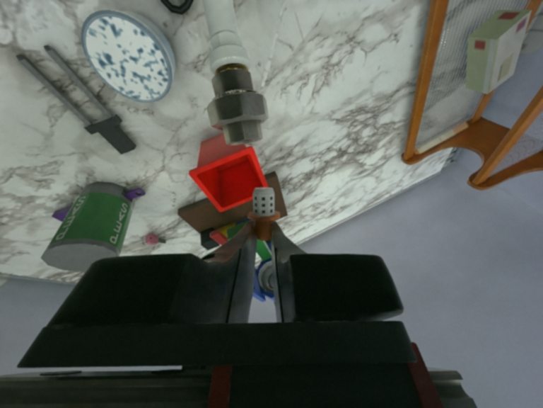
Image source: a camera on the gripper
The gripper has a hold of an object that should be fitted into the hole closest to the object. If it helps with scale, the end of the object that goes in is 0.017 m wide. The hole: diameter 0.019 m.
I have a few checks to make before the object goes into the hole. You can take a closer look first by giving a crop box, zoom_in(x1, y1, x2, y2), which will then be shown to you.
zoom_in(160, 110, 340, 290)
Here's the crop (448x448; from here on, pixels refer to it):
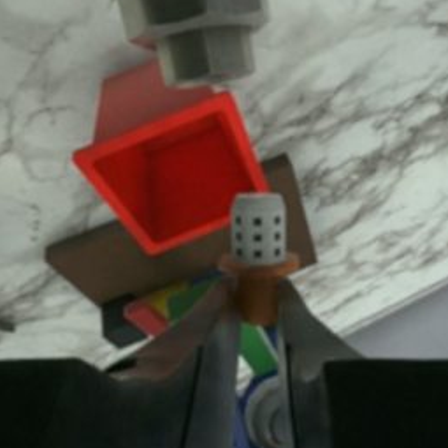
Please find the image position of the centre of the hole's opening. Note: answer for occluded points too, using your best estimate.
(212, 81)
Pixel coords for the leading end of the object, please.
(258, 195)
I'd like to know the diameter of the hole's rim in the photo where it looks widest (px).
63 px
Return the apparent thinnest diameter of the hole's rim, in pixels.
5 px
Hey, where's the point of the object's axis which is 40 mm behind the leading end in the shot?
(259, 314)
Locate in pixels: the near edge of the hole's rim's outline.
(210, 79)
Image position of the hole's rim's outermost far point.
(213, 83)
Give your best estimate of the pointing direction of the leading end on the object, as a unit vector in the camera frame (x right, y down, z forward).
[0.00, -0.98, -0.20]
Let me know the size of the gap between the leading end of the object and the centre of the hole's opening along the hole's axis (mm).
36.4 mm
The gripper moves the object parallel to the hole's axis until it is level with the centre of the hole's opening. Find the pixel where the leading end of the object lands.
(235, 76)
